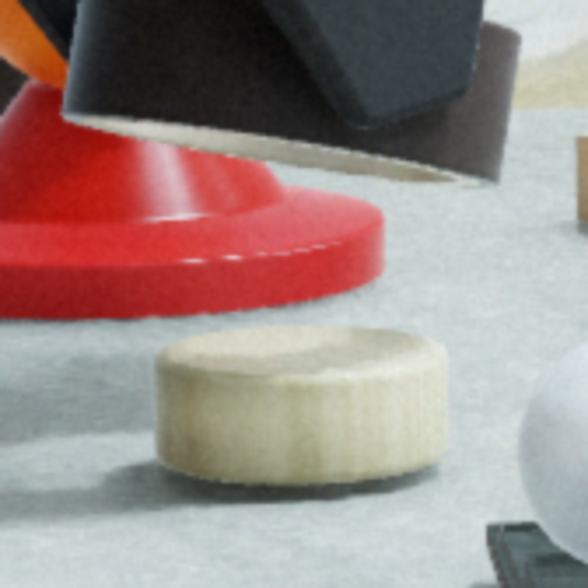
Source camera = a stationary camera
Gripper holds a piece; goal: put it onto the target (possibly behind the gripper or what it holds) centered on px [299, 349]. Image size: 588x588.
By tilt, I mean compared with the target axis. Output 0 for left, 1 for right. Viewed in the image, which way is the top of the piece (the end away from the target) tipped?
1

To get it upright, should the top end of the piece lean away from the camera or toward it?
toward

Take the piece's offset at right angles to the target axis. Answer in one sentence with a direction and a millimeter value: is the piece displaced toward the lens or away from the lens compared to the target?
It is displaced 9 mm away from the lens.

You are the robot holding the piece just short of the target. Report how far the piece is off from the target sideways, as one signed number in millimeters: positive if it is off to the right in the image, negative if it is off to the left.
-2 mm
